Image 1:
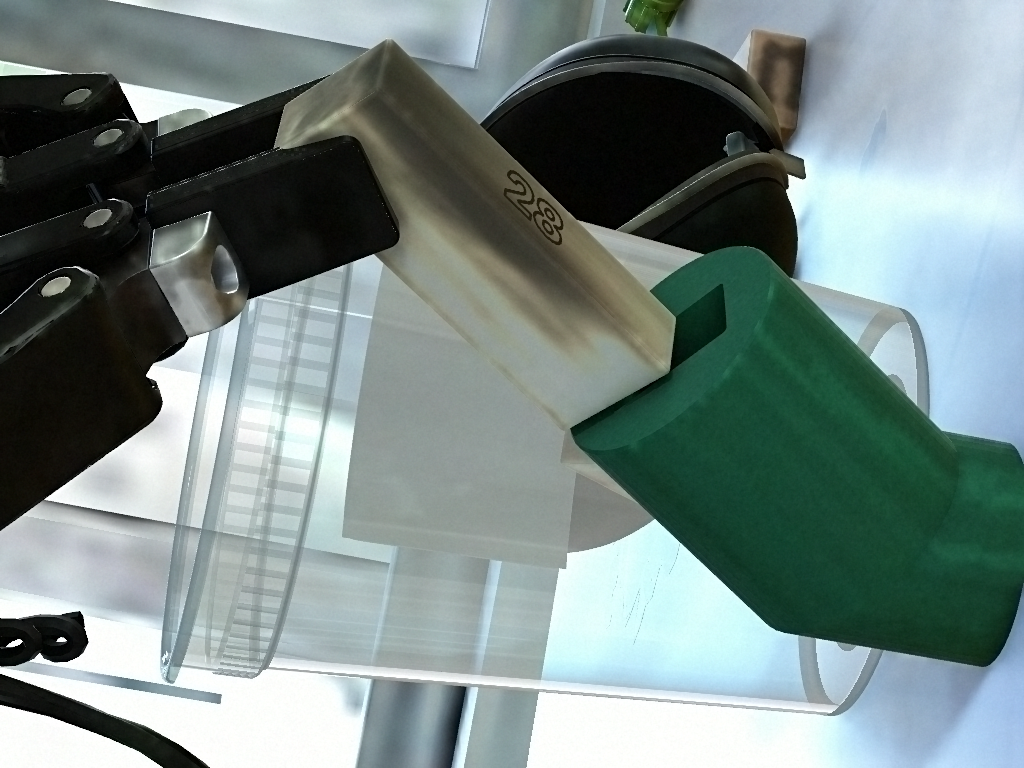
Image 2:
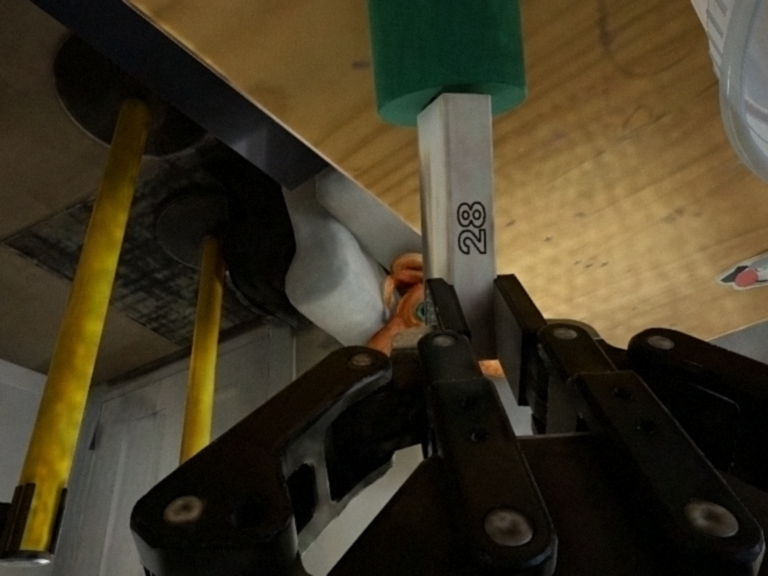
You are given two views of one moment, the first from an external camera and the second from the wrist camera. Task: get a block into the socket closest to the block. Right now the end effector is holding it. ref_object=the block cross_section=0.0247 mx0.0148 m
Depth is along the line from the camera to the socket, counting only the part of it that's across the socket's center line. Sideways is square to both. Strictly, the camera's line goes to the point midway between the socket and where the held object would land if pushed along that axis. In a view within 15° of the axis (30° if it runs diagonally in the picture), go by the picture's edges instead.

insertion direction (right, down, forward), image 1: [0.67, 0.63, 0.40]
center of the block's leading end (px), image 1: (620, 375)
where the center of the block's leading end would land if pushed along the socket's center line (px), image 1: (627, 382)
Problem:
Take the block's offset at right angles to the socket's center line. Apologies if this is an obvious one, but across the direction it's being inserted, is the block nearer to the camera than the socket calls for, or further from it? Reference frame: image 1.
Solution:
further
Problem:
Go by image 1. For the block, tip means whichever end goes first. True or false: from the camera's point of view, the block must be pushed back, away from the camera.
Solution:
False
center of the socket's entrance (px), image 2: (451, 107)
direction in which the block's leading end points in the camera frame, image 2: [-0.04, -1.00, -0.04]
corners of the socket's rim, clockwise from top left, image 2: (431, 96), (485, 92), (467, 116), (421, 120)
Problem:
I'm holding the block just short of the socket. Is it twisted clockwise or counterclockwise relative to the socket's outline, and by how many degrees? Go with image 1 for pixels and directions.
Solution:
Clockwise, 11 degrees.
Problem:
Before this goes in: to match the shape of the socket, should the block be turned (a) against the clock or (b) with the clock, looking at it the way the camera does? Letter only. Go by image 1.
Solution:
a
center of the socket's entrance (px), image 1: (668, 347)
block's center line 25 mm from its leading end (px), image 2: (454, 189)
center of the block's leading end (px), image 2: (451, 104)
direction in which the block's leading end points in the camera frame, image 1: [0.65, 0.61, 0.45]
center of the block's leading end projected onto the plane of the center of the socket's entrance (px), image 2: (451, 98)
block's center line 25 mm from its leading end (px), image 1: (527, 286)
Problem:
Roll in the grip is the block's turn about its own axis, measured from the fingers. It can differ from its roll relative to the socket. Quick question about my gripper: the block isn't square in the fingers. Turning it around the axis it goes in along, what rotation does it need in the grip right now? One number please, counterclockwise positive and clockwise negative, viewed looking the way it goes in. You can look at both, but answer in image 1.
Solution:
12°
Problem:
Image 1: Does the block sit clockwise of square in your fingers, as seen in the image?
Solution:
Yes
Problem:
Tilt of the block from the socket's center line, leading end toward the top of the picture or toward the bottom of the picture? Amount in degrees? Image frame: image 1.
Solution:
0 degrees
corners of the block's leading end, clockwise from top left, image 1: (571, 378), (678, 317), (671, 373), (562, 434)
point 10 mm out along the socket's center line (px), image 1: (630, 310)
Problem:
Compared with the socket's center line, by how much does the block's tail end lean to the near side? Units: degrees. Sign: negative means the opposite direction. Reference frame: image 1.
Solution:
3
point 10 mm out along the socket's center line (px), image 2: (453, 139)
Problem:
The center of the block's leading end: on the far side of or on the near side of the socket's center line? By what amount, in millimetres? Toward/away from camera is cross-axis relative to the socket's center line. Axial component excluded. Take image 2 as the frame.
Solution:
9.6 mm to the near side
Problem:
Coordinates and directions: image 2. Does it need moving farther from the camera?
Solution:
Yes.
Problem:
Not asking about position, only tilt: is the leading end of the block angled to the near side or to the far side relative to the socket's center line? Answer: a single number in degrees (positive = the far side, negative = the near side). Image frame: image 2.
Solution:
-1
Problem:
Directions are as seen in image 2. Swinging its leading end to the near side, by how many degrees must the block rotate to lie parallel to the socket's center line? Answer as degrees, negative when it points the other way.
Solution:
-1
